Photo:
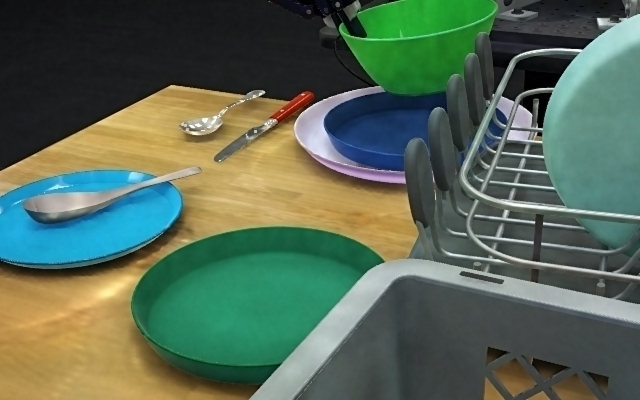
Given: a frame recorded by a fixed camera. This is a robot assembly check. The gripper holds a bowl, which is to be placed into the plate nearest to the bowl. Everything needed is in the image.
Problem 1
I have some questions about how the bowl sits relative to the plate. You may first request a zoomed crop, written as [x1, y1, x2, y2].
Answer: [250, 0, 600, 350]
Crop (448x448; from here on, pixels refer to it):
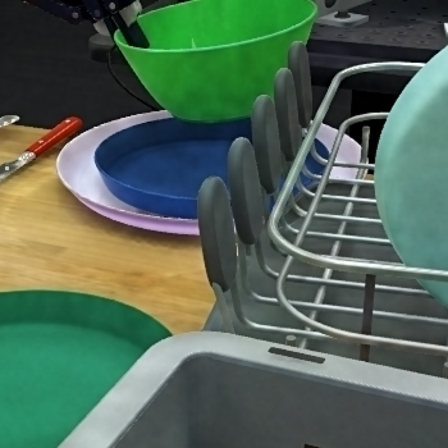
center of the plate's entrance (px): x=211, y=153
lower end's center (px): x=224, y=104
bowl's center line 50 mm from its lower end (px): x=216, y=44
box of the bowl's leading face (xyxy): [170, 87, 278, 123]
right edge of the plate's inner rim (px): x=328, y=154
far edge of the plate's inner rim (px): x=212, y=116
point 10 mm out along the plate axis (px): x=211, y=142
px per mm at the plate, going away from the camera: 0.4
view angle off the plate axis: 69°
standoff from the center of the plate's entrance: 30 mm
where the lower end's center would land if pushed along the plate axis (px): x=223, y=139

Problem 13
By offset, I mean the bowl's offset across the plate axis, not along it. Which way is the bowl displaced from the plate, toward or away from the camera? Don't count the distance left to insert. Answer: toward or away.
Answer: away

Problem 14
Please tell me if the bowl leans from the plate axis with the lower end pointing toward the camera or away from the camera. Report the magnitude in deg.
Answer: 0°

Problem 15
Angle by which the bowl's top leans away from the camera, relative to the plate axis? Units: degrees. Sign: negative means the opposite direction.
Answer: 0

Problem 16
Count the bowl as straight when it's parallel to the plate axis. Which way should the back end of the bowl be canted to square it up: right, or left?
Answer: It should be canted right.
